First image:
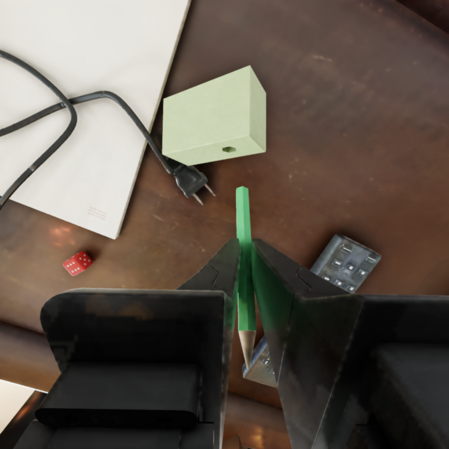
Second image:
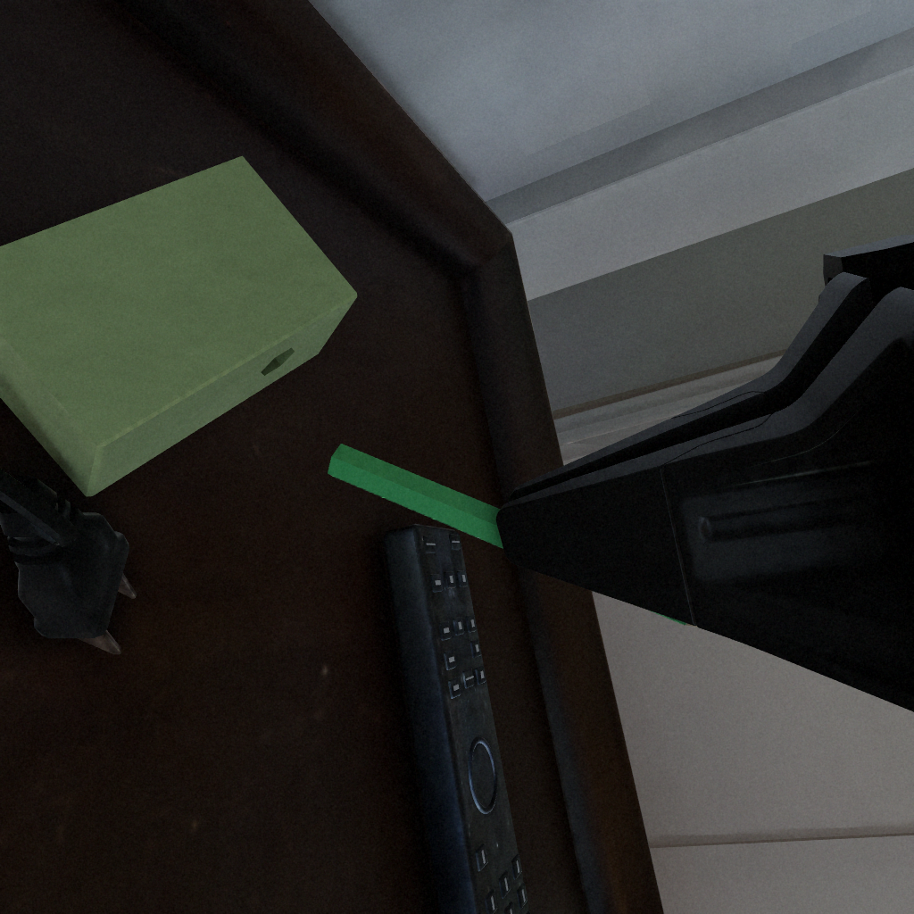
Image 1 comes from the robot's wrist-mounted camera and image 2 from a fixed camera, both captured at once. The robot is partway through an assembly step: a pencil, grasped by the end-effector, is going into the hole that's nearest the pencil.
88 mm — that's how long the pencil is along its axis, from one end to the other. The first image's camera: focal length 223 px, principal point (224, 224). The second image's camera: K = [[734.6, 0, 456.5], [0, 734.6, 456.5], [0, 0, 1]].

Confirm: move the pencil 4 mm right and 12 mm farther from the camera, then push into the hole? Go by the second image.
No. That move goes the wrong way. Swing the pencil's tail end 26 deg left and 17 deg farther from the camera, pivoting on its leading end. Move the pencil 4 mm right and 12 mm closer to the camera. Then slide it straight in.
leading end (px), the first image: (242, 190)
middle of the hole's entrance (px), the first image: (229, 149)
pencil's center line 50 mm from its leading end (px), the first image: (245, 271)
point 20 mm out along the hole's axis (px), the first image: (228, 185)
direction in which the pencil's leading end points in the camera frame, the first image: [0.02, -0.83, 0.55]
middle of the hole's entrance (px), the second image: (278, 361)
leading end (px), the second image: (336, 459)
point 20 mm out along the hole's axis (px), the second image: (345, 442)
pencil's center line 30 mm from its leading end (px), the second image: (468, 515)
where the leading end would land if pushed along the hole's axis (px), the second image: (271, 382)
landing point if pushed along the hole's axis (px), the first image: (242, 155)
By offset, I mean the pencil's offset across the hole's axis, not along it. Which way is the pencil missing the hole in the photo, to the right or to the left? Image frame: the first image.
It's missing it to the right.
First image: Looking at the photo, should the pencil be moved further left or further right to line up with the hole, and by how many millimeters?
Further left, 7 mm
